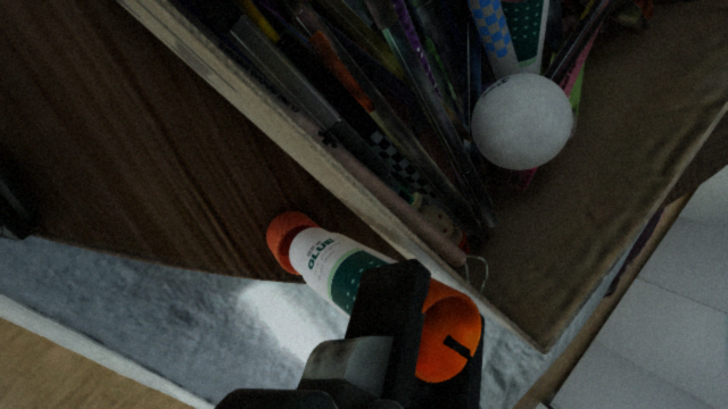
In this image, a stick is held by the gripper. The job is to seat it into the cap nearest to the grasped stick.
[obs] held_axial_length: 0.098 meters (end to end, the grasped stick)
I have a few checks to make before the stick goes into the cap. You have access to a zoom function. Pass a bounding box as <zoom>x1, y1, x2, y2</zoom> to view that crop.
<zoom>250, 180, 390, 320</zoom>
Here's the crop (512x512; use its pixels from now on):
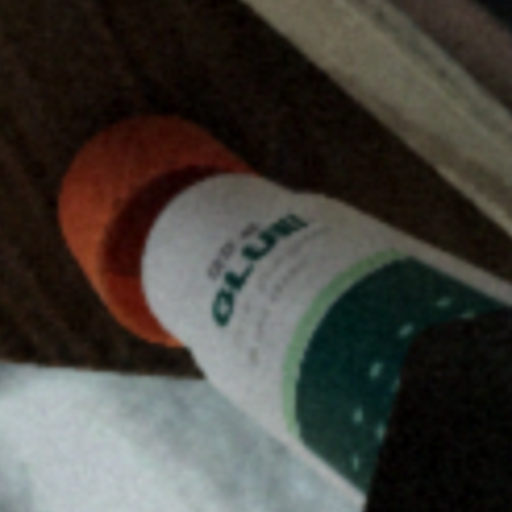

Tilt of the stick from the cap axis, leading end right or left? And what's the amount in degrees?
Left, 5°

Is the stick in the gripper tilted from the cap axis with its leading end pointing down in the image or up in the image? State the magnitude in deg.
Down, 4°

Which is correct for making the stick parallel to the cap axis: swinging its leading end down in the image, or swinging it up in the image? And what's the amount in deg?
Up, 4°

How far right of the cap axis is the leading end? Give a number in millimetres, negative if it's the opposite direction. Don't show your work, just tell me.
3.1

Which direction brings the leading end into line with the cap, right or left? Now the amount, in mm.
Left, 3.1 mm
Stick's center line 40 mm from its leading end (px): (368, 351)
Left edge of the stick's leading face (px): (142, 276)
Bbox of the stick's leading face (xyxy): [142, 174, 310, 348]
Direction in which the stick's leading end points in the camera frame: [-0.48, -0.15, 0.87]
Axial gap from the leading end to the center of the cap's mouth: 4.5 mm
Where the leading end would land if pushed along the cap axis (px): (218, 250)
